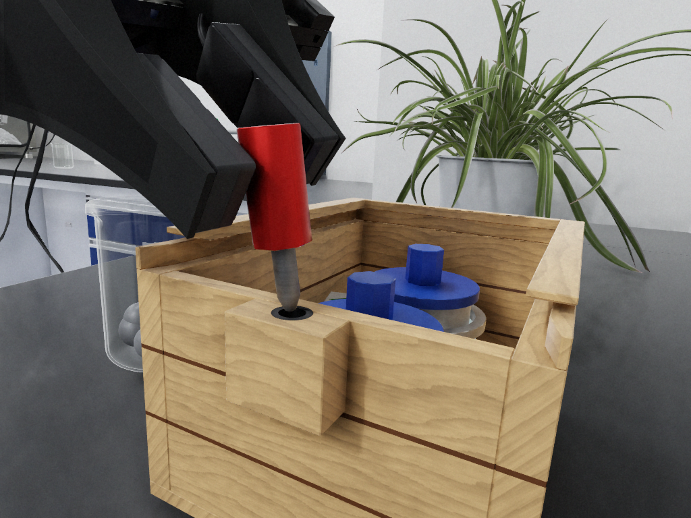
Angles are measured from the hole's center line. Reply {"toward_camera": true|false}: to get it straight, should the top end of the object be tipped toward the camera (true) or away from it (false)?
{"toward_camera": false}
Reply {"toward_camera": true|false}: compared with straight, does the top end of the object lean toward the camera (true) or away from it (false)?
{"toward_camera": true}
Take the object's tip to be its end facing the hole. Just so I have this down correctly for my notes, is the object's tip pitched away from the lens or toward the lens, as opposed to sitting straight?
Away
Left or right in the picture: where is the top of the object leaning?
Left
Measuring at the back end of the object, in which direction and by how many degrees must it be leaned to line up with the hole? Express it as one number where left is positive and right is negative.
-8°
